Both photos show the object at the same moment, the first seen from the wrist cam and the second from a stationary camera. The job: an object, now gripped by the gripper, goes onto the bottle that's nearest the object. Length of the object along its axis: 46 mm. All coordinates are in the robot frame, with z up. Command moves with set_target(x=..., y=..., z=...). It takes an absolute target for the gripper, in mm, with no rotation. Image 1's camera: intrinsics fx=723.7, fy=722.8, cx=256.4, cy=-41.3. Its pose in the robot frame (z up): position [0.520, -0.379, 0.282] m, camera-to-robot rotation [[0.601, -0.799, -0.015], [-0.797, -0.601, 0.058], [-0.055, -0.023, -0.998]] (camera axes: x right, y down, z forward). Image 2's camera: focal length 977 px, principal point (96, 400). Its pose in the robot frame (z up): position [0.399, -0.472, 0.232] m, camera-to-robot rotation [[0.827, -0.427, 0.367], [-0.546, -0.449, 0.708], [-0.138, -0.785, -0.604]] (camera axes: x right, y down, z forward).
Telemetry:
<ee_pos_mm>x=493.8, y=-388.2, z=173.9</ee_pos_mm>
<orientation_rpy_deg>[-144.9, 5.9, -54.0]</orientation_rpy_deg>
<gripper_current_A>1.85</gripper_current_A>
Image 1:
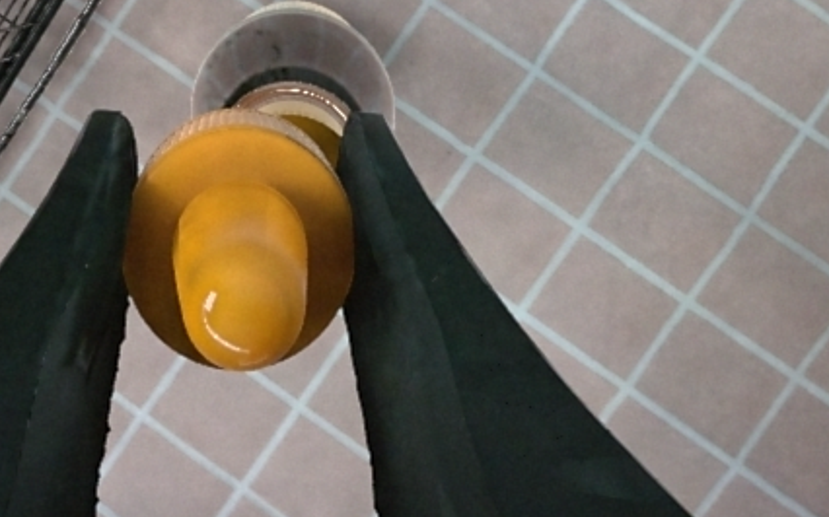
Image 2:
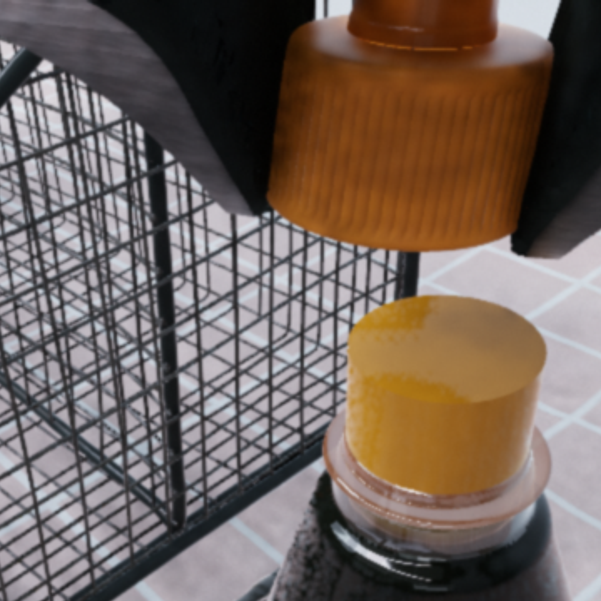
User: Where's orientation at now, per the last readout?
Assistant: [-144.9, 5.9, -54.0]
